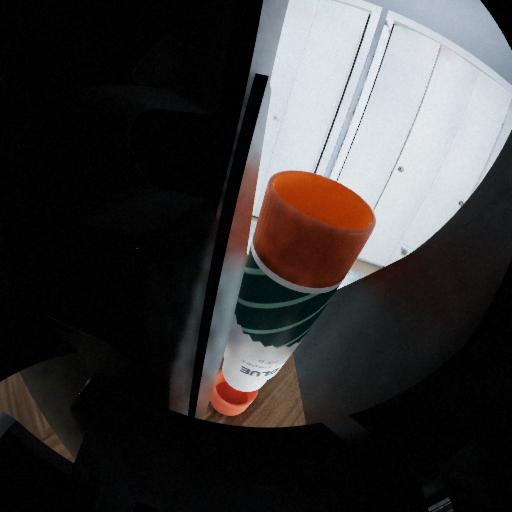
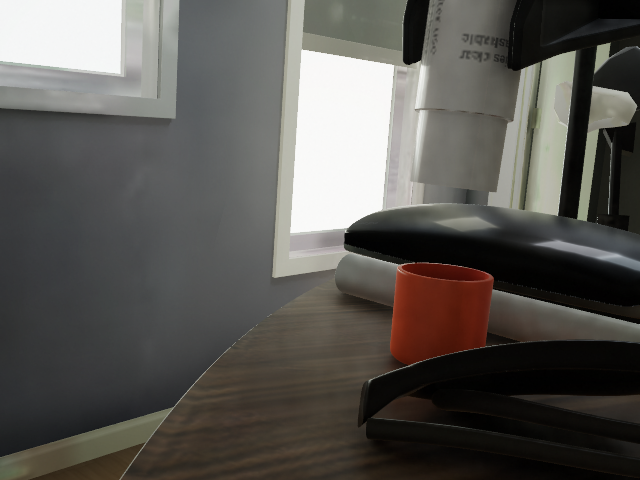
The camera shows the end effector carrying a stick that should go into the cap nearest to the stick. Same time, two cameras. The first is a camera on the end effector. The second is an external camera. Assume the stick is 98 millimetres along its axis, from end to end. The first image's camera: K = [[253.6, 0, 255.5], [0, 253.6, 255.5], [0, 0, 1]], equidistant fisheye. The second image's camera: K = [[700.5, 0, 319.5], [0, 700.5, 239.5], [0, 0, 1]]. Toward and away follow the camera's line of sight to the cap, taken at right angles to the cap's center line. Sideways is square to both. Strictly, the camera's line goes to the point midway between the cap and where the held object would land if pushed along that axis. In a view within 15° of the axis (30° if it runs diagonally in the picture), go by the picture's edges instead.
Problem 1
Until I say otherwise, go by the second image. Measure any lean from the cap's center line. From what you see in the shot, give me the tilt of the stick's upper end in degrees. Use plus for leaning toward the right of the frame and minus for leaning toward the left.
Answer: 2°
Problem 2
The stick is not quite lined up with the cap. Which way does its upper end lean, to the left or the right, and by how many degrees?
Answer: To the right, 2°
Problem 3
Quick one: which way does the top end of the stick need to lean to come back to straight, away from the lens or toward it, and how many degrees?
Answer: Toward the lens, 2°
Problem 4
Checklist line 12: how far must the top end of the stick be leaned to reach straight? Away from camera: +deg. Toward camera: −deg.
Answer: -2°
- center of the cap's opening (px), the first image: (236, 385)
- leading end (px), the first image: (245, 370)
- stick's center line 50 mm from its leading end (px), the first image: (271, 316)
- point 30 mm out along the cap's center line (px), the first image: (247, 364)
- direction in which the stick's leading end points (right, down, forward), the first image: [-0.21, 0.73, 0.65]
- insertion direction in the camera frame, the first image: [-0.24, 0.75, 0.62]
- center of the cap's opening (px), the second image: (445, 271)
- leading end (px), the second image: (452, 186)
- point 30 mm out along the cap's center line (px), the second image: (456, 163)
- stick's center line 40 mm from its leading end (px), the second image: (474, 37)
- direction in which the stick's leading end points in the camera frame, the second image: [-0.12, 0.99, 0.11]
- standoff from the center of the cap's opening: 23.6 mm
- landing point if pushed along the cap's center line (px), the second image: (443, 271)
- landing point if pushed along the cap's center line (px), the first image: (236, 385)
